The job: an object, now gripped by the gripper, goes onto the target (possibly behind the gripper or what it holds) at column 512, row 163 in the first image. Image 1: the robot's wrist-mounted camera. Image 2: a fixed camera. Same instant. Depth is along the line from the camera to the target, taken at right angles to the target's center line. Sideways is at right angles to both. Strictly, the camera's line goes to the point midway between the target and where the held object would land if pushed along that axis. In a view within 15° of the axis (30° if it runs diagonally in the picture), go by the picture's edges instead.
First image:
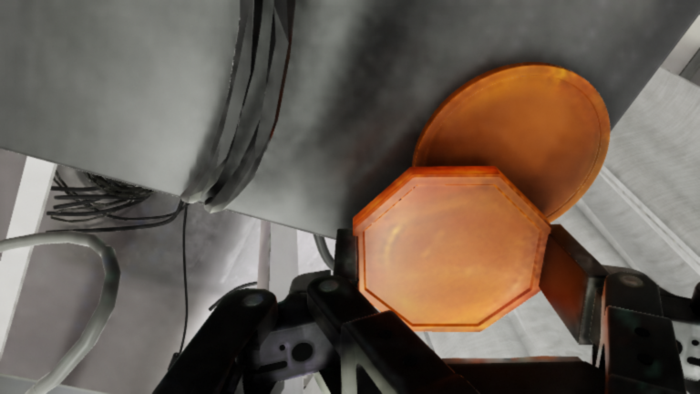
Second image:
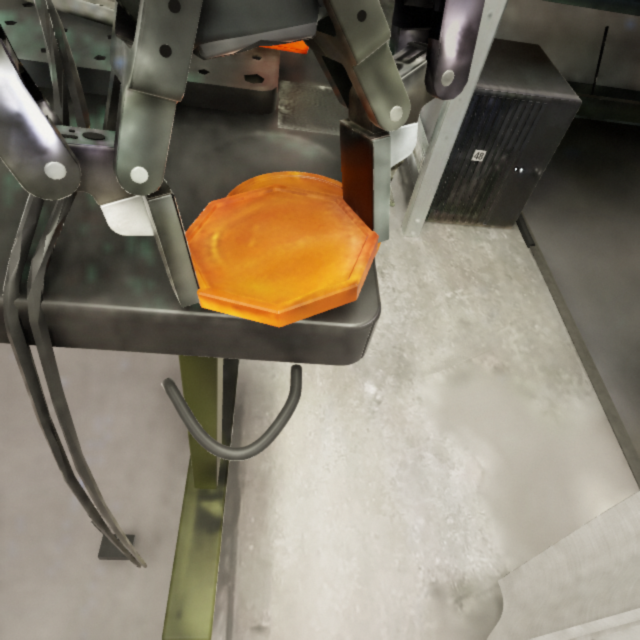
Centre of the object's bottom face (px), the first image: (446, 249)
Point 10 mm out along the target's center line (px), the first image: (524, 178)
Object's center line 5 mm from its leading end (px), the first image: (448, 257)
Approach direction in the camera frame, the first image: [-0.12, -0.54, 0.83]
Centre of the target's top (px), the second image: (302, 218)
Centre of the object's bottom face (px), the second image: (278, 255)
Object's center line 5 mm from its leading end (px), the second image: (277, 243)
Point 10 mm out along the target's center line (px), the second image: (305, 198)
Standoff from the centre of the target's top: 9.7 mm
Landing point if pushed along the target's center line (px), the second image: (276, 274)
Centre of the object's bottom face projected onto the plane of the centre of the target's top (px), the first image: (438, 232)
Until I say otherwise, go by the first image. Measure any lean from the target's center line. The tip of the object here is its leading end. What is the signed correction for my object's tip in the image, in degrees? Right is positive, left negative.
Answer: -4°
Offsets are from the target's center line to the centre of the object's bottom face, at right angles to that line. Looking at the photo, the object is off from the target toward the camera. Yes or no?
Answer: No
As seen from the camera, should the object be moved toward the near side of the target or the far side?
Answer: near
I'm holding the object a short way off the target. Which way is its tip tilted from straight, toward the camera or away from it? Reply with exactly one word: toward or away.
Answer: away
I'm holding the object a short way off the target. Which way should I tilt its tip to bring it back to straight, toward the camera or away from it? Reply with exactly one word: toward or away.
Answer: toward
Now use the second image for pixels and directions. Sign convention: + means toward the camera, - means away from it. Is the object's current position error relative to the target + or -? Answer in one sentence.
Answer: The error is +.
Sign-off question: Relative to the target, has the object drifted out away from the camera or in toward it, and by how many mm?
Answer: In toward the camera, 34.3 mm
